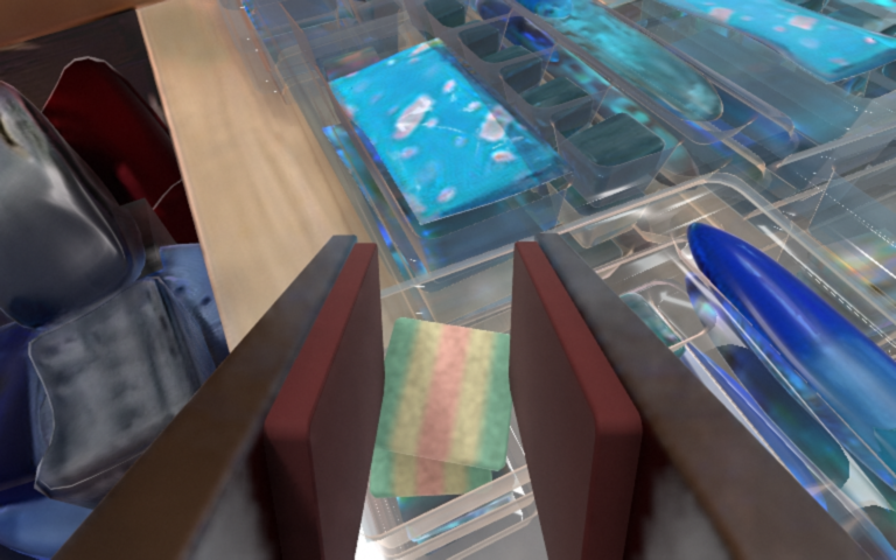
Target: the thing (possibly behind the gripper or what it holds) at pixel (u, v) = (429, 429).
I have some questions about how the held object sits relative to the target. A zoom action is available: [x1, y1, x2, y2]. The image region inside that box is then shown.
[280, 230, 610, 560]
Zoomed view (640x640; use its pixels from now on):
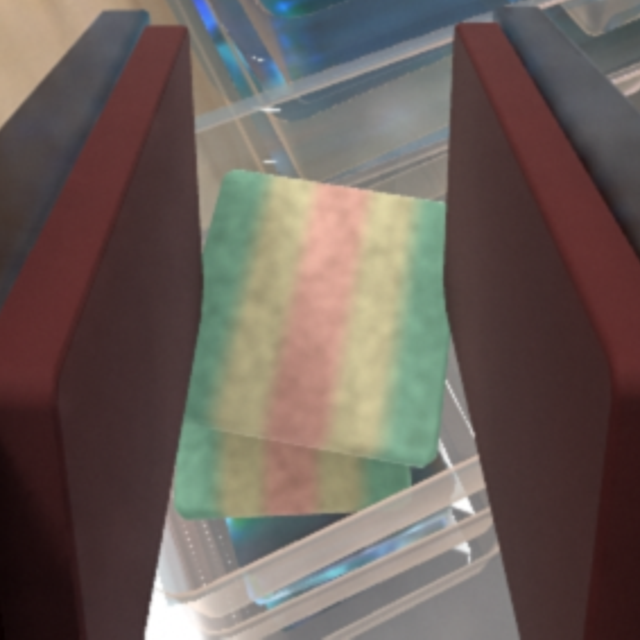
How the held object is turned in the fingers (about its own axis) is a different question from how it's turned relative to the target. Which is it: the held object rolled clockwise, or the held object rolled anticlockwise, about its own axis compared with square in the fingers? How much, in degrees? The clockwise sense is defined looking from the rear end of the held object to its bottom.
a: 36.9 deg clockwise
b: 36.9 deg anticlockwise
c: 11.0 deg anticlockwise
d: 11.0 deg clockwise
d
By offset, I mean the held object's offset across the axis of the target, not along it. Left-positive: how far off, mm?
-3.8 mm
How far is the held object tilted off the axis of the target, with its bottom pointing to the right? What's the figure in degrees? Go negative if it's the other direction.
-3.7
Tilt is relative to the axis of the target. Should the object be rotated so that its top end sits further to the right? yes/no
no
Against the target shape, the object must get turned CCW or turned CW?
CCW
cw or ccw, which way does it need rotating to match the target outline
ccw
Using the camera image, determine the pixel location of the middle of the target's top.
(290, 386)
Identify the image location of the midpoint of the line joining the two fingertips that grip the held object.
(322, 166)
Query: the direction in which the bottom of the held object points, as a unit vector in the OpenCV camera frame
[-0.01, 0.58, 0.82]
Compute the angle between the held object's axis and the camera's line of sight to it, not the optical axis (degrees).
22.9 deg
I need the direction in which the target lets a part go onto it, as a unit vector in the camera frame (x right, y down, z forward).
[0.07, 0.63, 0.78]
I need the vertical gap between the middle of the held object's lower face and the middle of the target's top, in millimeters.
14.2 mm
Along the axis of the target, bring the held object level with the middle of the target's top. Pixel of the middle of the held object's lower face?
(332, 385)
